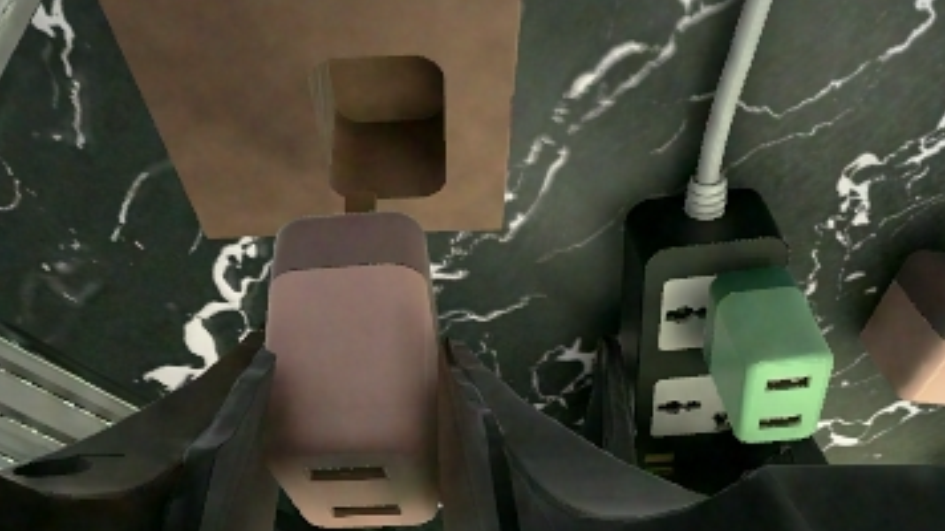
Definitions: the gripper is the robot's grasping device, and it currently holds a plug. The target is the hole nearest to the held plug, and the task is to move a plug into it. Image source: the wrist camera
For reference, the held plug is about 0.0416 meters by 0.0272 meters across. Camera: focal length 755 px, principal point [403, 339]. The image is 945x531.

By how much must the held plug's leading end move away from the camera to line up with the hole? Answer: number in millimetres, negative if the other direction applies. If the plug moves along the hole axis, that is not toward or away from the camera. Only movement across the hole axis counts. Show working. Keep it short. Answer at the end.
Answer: Leading end at [366, 212], hole at [382, 135]
Gap along the axis ≈ 22.5 mm
Pushed straight in, it lands at [369, 134]
Its miss has a component of 0.5 px toward the camera
Scale that way ≈ 3.3 px/mm
Offset = 0.5 / 3.3 = 0.2 mm
Answer: 0.2
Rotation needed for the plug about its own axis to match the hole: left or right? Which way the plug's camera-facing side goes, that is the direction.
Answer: right
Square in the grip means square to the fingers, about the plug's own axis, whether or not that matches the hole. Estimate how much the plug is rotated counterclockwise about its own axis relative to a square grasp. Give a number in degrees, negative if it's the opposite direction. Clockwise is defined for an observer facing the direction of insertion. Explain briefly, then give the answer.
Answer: Across its leading end, its midline runs from [351, 214] to [381, 211]
Square in the fingers, that would run from [351, 212] to [381, 213]
So it's rolled about 9° counterclockwise
Answer: 9
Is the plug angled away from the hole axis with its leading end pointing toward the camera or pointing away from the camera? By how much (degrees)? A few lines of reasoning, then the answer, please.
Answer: If it were straight, the plug would be seen about 50° from end-on
It's seen about 49° from end-on
Its rear end leans 50 - 49 = 1° toward the camera, so its leading end points away from the camera
Answer: 1° away
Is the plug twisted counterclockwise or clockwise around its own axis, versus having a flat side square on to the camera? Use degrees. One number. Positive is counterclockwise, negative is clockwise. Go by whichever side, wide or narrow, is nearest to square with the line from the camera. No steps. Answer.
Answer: 11
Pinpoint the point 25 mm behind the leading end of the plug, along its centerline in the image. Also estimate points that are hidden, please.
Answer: [362, 313]
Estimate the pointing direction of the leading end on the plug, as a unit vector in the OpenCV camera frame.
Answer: [0.00, -0.86, 0.52]
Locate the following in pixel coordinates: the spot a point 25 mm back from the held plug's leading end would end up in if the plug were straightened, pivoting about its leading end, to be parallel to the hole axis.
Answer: [361, 314]
